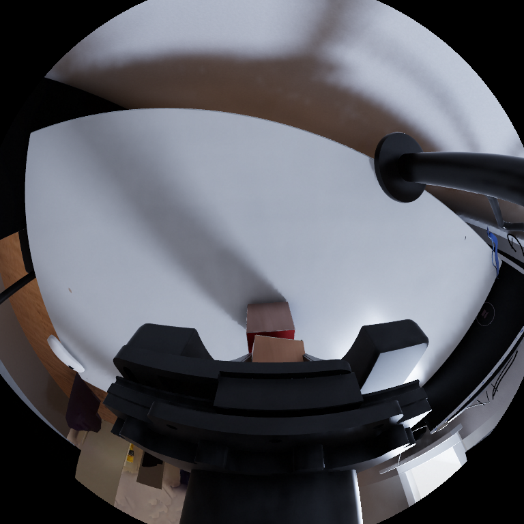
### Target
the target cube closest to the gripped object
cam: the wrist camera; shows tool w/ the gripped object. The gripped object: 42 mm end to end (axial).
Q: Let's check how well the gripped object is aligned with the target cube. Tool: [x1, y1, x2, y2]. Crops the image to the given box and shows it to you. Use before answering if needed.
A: [210, 290, 330, 410]
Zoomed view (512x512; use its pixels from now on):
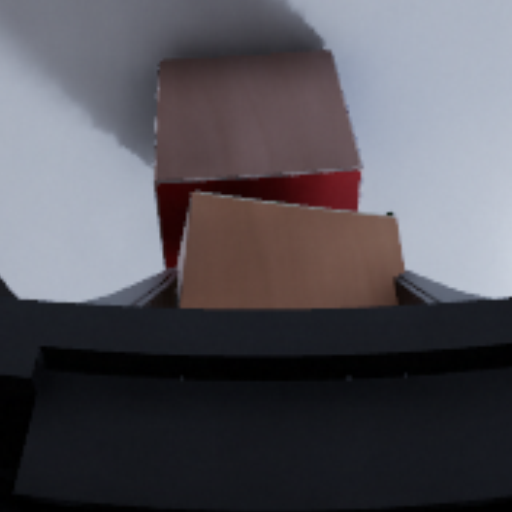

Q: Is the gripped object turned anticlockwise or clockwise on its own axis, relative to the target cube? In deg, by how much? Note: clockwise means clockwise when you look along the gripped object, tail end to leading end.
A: 11° clockwise

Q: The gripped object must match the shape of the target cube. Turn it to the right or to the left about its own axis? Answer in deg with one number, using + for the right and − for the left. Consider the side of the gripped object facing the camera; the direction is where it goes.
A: -11

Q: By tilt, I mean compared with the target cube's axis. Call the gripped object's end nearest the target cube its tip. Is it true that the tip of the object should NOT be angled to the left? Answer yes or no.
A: no

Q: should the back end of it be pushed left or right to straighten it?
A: right

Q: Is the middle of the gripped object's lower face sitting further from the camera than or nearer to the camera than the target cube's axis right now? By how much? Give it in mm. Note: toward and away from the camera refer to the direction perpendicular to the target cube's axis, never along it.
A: 0 mm

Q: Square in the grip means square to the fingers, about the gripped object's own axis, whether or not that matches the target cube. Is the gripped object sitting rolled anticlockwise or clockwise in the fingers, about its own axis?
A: Clockwise
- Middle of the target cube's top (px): [260, 246]
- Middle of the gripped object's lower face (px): [276, 266]
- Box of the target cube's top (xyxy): [151, 166, 364, 310]
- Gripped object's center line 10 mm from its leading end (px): [276, 305]
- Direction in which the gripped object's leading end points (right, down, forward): [0.05, -0.39, 0.92]
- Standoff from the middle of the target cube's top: 6 mm
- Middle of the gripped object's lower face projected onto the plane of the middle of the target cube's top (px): [273, 243]
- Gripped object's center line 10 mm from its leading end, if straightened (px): [280, 304]
